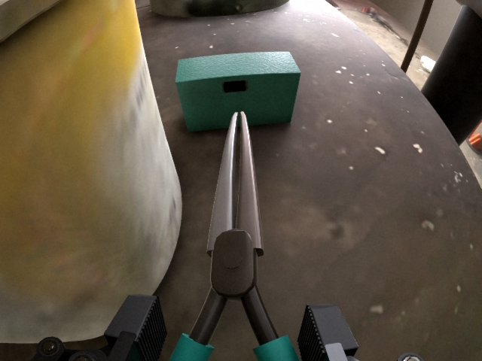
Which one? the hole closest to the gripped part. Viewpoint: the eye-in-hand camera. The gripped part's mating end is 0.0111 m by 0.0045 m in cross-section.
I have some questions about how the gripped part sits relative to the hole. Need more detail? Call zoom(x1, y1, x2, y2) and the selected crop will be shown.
zoom(170, 50, 300, 180)
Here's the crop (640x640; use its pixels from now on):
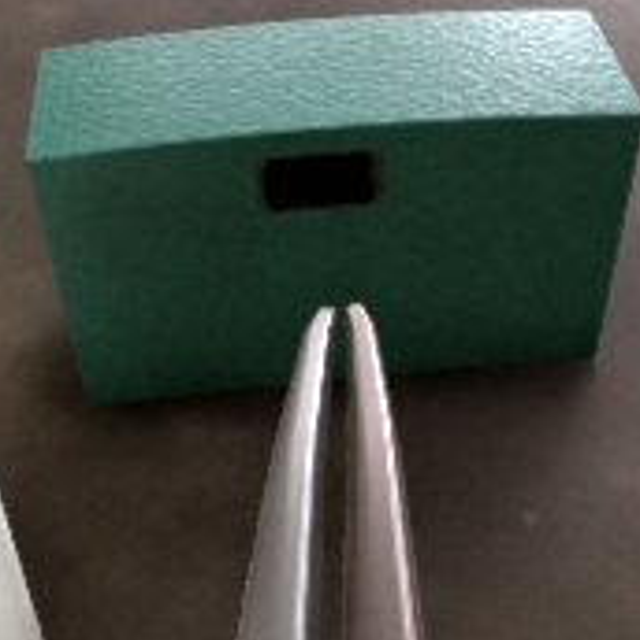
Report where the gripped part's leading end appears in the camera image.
[340, 314]
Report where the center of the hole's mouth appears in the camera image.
[320, 181]
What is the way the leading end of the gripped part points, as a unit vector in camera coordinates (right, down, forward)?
[0.01, -0.77, 0.64]
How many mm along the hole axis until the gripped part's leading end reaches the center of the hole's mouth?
30 mm
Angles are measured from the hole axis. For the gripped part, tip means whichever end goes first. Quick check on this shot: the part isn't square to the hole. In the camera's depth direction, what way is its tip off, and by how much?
Away from the camera, 10°
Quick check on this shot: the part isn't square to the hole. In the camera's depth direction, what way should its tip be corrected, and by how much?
Toward the camera, 10°
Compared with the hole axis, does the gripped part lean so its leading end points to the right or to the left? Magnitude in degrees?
right, 6 deg
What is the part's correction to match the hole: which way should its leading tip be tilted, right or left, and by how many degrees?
Left, 6 degrees
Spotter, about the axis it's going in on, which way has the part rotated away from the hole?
Counterclockwise
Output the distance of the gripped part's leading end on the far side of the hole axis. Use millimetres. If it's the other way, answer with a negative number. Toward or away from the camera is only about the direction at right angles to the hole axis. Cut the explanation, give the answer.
-3
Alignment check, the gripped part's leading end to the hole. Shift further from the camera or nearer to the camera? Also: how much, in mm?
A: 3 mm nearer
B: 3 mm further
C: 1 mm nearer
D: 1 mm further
B
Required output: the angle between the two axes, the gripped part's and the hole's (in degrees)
12 deg
